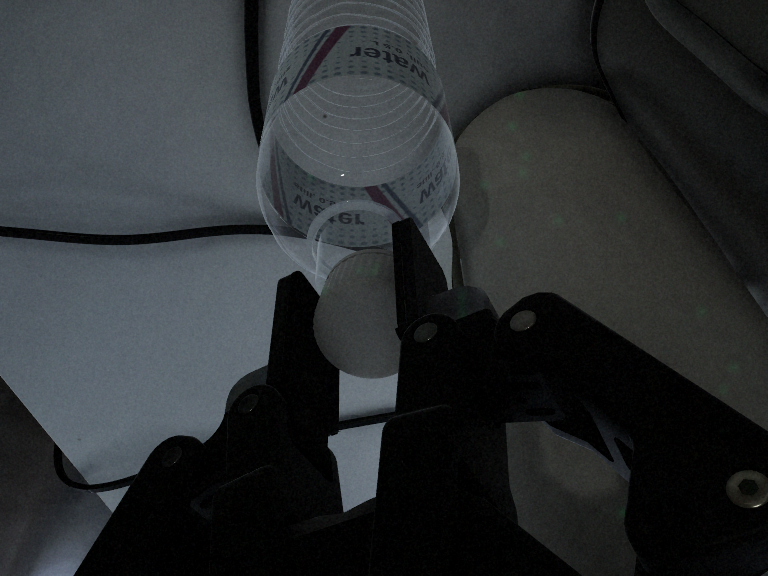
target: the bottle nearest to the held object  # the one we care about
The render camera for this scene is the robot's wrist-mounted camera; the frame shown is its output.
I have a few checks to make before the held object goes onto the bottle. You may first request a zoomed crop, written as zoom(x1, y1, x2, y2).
zoom(250, 200, 470, 420)
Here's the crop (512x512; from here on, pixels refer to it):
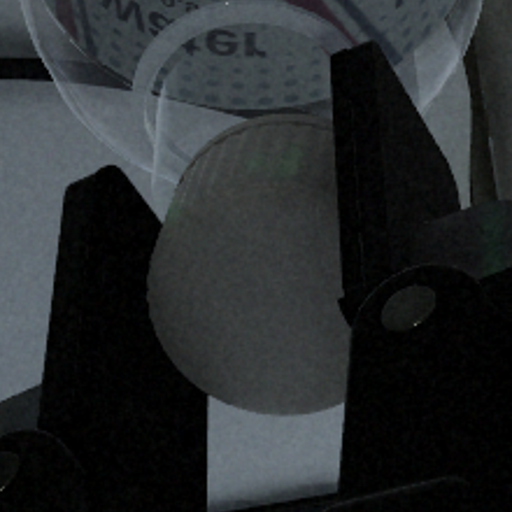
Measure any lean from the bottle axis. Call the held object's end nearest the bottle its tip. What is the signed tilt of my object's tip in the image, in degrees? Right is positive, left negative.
7°
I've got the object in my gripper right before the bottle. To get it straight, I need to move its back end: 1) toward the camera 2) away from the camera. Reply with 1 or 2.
2
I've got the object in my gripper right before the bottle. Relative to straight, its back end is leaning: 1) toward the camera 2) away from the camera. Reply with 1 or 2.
1
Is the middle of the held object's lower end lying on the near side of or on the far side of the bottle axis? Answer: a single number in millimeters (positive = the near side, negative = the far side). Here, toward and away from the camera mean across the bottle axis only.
-0.2
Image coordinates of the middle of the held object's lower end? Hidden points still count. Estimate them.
x=293, y=229
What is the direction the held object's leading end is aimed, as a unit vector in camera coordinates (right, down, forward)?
[0.09, -0.41, 0.91]
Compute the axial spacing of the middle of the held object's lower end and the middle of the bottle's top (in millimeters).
5.9 mm
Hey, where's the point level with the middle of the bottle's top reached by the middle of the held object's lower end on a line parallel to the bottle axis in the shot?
x=292, y=195
